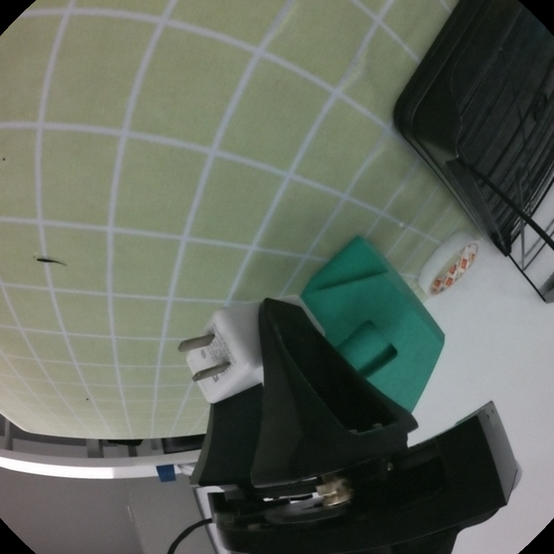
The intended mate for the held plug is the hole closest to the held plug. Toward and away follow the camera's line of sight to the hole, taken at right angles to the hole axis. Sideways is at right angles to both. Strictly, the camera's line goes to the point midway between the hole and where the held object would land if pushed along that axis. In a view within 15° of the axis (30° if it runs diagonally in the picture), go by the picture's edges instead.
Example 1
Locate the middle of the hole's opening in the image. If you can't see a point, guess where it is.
(358, 357)
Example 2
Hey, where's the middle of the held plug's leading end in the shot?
(290, 335)
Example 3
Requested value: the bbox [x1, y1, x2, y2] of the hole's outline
[321, 317, 400, 391]
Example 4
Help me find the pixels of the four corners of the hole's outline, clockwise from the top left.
(321, 359), (368, 317), (400, 354), (348, 391)
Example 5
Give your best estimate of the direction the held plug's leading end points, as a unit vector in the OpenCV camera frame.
[0.66, -0.05, 0.75]
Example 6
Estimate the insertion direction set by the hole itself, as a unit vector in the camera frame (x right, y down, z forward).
[0.62, -0.09, 0.78]
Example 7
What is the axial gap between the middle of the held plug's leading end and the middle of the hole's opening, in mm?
27.6 mm
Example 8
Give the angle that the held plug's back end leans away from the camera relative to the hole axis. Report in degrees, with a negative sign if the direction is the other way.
+1
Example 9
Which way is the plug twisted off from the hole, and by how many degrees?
Clockwise, 2°
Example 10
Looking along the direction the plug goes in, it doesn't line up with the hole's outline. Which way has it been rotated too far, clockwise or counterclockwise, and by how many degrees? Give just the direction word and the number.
clockwise 2
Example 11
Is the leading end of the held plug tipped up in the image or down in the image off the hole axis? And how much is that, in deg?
Down, 4°
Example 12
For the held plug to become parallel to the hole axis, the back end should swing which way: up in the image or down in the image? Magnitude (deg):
Down, 4°
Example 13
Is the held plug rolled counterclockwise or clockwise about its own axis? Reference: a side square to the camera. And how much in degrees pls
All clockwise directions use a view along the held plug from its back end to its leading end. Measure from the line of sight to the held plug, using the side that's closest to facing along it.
Counterclockwise, 18°
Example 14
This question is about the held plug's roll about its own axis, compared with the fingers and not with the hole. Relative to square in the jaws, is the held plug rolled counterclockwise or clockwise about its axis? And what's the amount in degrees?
Clockwise, 1°
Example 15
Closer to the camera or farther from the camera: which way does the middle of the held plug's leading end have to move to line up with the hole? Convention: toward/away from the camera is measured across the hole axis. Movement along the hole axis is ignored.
Closer
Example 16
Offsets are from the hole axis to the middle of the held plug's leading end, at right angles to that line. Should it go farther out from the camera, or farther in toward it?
Farther in toward the camera, 11.8 mm.
